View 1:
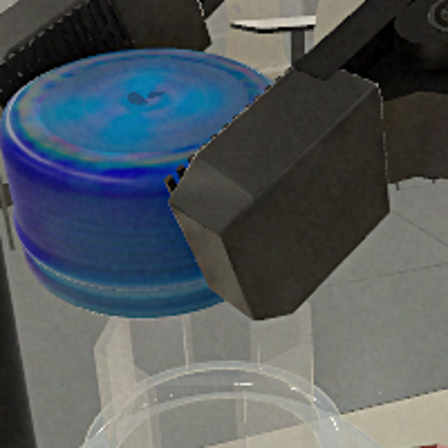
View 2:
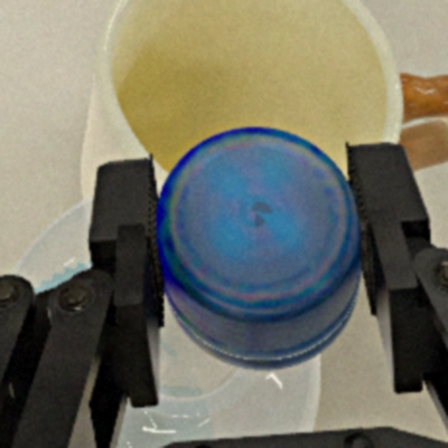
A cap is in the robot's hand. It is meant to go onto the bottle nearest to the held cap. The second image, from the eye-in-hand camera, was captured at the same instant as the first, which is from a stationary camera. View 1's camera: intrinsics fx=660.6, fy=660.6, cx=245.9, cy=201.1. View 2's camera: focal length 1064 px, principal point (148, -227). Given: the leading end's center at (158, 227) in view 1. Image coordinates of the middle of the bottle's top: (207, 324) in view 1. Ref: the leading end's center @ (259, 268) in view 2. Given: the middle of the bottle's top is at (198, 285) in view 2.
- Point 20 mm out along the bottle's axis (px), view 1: (195, 160)
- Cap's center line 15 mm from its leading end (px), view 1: (147, 117)
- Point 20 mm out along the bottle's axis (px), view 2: (222, 245)
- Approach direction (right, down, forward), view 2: [-0.15, 0.66, 0.74]
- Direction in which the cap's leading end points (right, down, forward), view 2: [0.10, 0.78, 0.62]
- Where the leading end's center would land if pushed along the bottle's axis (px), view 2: (245, 287)
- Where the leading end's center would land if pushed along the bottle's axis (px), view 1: (165, 303)
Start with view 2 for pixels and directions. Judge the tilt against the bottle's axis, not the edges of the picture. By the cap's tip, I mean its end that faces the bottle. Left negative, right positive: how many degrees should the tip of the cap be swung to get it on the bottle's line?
-14°
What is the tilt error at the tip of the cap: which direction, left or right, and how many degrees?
Right, 14°
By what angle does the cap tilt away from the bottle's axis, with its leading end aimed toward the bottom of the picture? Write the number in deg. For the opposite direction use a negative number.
10
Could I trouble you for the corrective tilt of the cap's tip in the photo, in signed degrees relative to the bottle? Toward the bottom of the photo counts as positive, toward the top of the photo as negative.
-10°
